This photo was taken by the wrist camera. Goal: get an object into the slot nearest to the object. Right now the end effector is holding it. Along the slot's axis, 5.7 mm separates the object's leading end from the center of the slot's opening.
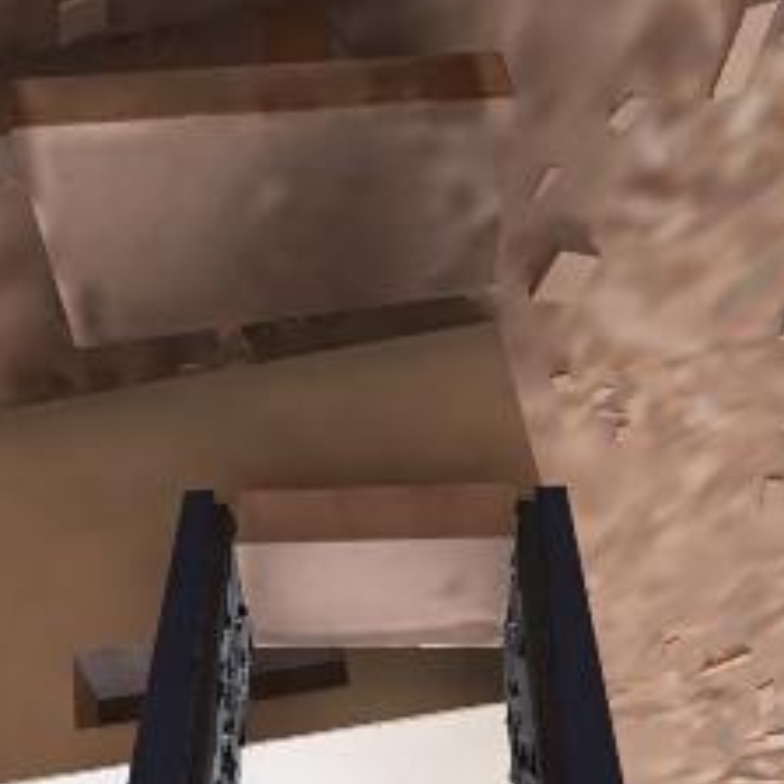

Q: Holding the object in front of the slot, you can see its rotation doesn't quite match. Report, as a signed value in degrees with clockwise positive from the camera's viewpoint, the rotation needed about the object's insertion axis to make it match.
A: -10 degrees
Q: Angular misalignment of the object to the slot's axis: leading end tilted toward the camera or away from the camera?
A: toward
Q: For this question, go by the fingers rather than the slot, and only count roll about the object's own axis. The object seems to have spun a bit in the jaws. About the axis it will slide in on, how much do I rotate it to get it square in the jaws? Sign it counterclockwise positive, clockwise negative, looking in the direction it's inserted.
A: 2°
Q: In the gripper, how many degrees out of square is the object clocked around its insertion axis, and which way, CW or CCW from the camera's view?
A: 2° CW
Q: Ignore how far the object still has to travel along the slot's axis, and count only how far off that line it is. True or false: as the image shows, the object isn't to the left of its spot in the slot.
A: True
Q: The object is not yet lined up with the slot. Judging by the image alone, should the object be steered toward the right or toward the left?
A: Toward the left
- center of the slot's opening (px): (207, 669)
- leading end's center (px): (377, 624)
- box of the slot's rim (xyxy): [72, 609, 349, 731]
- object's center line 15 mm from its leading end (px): (368, 557)
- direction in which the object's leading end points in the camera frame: [0.15, 0.54, 0.83]
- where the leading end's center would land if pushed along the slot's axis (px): (380, 645)
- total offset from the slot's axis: 23.9 mm
